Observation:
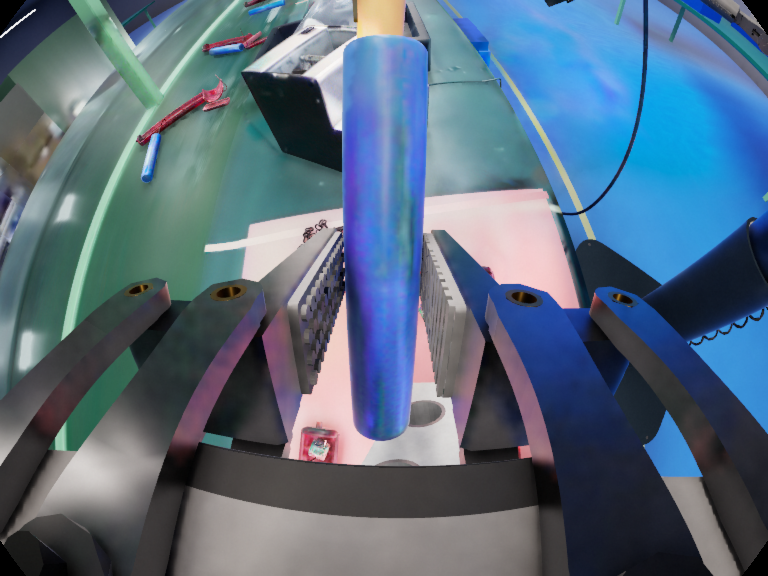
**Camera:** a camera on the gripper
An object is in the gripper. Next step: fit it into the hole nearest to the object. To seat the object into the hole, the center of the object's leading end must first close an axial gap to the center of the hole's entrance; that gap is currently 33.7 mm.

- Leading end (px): (381, 422)
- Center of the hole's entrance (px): (393, 479)
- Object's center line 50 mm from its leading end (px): (382, 326)
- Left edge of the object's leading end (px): (354, 424)
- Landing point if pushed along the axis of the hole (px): (392, 475)
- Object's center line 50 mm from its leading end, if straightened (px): (360, 315)
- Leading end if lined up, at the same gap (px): (381, 426)
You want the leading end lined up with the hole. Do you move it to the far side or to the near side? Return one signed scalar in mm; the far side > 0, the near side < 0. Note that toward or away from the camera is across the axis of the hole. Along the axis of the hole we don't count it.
-3.4
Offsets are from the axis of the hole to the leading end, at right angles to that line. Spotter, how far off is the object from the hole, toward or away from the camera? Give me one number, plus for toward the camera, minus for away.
-3.4 mm
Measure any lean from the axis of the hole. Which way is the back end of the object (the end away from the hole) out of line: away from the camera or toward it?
Toward it
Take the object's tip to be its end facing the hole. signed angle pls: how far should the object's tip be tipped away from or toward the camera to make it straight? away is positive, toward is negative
-15°
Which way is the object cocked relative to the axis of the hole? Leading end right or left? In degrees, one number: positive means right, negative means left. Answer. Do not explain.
-8
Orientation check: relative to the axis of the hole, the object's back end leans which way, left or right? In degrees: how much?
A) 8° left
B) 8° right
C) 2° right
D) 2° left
B
